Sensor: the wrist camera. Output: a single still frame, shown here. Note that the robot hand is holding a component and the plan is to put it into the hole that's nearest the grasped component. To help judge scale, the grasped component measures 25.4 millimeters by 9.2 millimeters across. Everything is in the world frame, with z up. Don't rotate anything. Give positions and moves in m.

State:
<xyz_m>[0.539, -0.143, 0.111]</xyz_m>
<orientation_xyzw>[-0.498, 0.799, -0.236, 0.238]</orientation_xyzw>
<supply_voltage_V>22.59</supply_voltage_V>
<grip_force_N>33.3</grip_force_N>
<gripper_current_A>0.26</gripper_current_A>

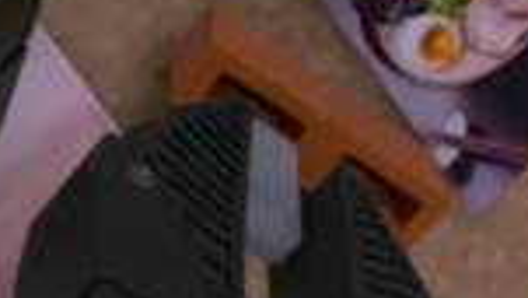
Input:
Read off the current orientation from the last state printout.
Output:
[-0.498, 0.799, -0.236, 0.238]
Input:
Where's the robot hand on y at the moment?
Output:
-0.143
